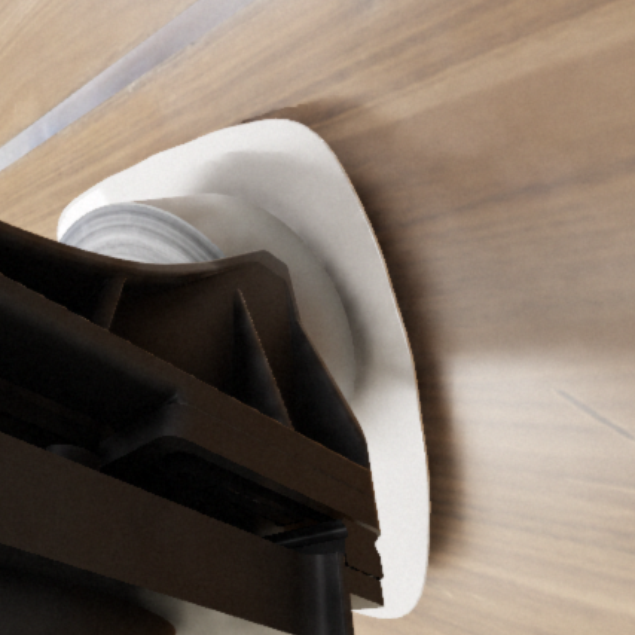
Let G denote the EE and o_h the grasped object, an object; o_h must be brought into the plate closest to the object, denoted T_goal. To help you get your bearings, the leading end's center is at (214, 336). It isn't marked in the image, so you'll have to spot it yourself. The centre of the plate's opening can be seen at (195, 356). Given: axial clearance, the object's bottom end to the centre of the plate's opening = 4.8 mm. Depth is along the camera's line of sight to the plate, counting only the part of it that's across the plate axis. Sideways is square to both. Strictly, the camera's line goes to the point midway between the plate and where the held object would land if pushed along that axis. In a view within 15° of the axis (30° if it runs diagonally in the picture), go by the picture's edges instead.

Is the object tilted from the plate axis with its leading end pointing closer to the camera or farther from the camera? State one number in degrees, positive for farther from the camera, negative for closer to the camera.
2
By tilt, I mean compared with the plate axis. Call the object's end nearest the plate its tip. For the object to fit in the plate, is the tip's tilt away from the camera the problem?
Yes
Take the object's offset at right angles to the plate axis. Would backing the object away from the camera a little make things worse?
No
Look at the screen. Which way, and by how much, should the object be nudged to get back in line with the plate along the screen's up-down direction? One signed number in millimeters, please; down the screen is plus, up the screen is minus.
+5 mm
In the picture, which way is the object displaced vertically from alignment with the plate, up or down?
Up
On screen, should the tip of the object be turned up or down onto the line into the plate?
down
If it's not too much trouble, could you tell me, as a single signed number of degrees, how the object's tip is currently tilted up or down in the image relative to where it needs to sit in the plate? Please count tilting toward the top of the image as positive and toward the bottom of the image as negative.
+3°
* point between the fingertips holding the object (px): (239, 282)
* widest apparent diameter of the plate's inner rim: 433 px
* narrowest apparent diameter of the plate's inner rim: 299 px
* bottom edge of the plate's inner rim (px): (281, 571)
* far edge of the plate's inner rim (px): (94, 398)
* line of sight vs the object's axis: 42°
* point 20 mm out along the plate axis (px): (167, 368)
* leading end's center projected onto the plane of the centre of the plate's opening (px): (221, 333)
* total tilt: 4°
